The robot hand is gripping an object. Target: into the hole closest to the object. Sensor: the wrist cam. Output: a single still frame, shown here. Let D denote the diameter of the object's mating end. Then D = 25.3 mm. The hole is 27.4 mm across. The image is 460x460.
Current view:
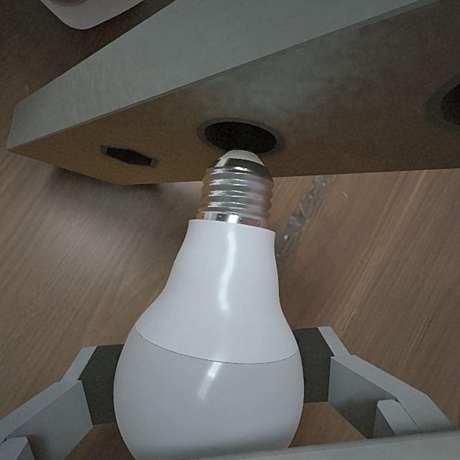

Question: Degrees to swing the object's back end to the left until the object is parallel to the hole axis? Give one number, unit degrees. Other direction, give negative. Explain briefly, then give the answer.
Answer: Leading end at x=243, y=150
50 mm back along its center line: x=222, y=292
If it were straight, that would be at x=221, y=291
The difference has a component of 1.1 px to the right
At about 2.93 px/mm, that's 1.1 / 2.93 = 0.4 mm
Its back end leans asin(0.4 / 50) = 0° that way
=> 0
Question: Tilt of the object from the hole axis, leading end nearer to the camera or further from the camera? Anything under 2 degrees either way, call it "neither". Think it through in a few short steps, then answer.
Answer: If it were straight, the object would be seen about 69° from end-on
It's seen about 69° from end-on
Its back end leans 69 - 69 = 0°
=> neither
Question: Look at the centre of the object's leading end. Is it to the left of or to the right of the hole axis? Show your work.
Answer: Leading end at x=243, y=150, hole at x=240, y=139
Gap along the axis ≈ 5.5 mm
Pushed straight in, it lands at x=245, y=136
Its miss has a component of 4.4 px to the right
Scale that way ≈ 2.74 px/mm
Offset = 4.4 / 2.74 = 1.6 mm
=> right
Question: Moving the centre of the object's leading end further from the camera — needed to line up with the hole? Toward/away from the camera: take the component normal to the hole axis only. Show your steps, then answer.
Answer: Leading end at x=243, y=150, hole at x=240, y=139
Gap along the axis ≈ 5.5 mm
Pushed straight in, it lands at x=245, y=136
Its miss has a component of 4.5 px nearer to the camera
Scale that way ≈ 1.15 px/mm
Offset = 4.5 / 1.15 = 3.9 mm
=> yes
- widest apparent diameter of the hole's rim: 74 px
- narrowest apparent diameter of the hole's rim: 31 px
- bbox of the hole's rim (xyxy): [203, 121, 277, 154]
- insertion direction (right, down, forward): [0.15, -0.99, 0.08]
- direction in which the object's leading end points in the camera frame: [0.14, -0.99, 0.08]
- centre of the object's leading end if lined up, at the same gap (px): x=238, y=154
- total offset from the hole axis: 4.3 mm
